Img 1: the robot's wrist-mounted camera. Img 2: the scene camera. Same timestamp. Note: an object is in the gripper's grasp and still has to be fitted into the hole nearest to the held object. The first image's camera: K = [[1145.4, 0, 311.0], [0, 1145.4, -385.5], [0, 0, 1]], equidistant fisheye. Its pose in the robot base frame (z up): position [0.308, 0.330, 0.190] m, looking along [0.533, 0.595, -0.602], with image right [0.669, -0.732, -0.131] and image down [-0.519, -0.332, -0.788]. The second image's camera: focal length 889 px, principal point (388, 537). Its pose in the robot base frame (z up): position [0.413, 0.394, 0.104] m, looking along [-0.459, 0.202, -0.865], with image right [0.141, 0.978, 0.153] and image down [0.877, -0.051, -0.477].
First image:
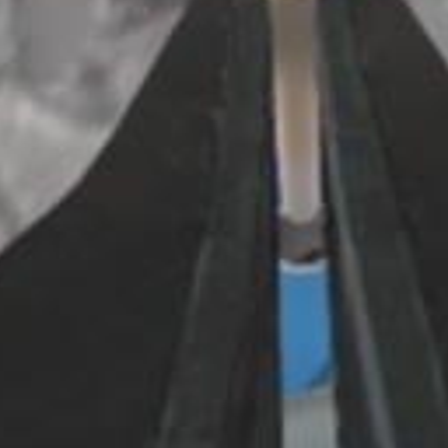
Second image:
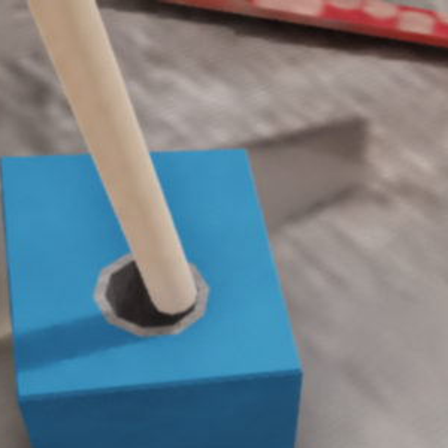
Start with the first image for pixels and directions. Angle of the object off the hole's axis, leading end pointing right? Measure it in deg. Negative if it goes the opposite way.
-4
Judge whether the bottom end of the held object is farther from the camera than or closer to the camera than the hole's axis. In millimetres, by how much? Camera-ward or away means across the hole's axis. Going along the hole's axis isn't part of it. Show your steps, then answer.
The first image: leading end at (301, 208), hole at (303, 235)
The second image: leading end at (176, 299), hole at (152, 292)
Let g be the gap along the axis, d the offset away from the first image's camera, and s the offset to the right in the first image
s ≈ 1.1 mm
In the first image it looks 3.9 mm out along the axis: 0.39 g + 0.92 d - 0.01 s = 3.9
In the second image it looks -0.8 mm out along the axis: 0.69 g - 0.39 d - 0.61 s = -0.8
Solving: g = 1.8 mm, d = 3.5 mm
=> farther, 3.5 mm
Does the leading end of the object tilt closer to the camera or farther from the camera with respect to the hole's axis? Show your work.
If it were straight, the object would be seen about 24° from end-on
It's seen about 12° from end-on
Its rear end leans 24 - 12 = 12° closer to the camera, so its leading end points farther from the camera
=> farther
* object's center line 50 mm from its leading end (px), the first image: (297, 113)
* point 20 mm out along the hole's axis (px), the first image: (282, 182)
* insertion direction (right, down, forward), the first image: [0.13, 0.79, 0.60]
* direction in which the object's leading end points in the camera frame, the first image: [0.00, 0.67, 0.75]
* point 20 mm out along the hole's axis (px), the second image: (135, 134)
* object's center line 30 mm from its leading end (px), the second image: (68, 20)
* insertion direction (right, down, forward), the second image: [-0.15, 0.48, 0.87]
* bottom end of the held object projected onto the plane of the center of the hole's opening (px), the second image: (176, 311)
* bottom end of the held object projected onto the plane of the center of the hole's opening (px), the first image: (302, 212)
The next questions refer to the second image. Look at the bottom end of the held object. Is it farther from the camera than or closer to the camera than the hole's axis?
closer
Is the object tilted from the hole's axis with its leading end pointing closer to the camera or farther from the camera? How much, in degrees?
closer, 4°
